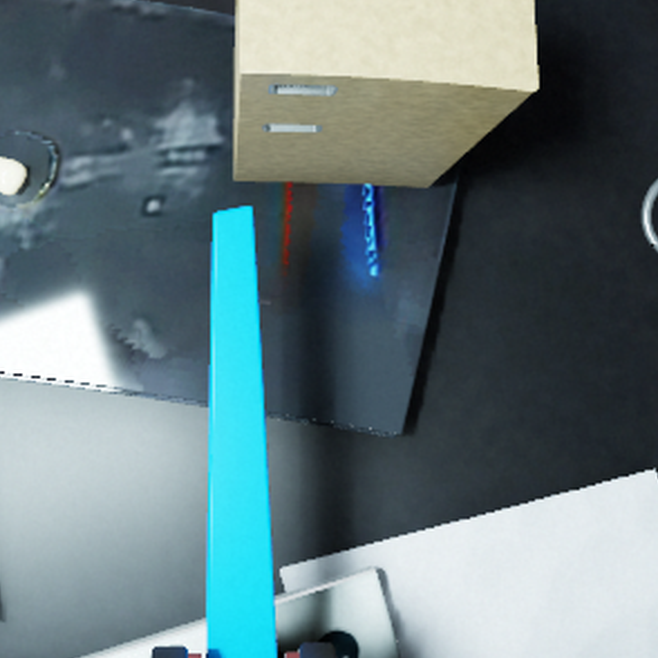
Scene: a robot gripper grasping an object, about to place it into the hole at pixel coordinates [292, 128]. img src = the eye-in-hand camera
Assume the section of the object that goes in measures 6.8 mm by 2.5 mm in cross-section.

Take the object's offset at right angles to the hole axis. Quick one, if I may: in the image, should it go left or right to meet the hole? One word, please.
right
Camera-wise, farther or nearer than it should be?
Nearer
